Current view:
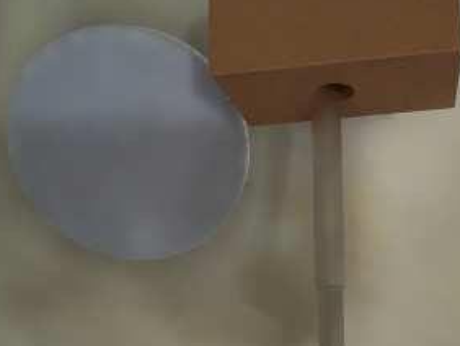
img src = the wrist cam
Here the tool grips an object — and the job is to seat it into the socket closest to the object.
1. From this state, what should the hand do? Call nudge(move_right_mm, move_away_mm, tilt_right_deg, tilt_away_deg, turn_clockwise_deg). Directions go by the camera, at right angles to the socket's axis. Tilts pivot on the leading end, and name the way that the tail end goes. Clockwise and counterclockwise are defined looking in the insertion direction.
nudge(2.4, -6.0, 1, 0, 0)
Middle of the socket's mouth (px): (334, 92)
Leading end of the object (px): (326, 112)
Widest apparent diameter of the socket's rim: 41 px
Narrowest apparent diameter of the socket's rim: 18 px
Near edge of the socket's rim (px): (333, 83)
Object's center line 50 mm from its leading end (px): (330, 289)
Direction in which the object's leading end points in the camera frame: [-0.03, -0.98, 0.18]

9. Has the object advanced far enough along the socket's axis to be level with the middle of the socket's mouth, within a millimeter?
No
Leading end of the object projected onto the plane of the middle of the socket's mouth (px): (325, 102)
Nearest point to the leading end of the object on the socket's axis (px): (334, 103)
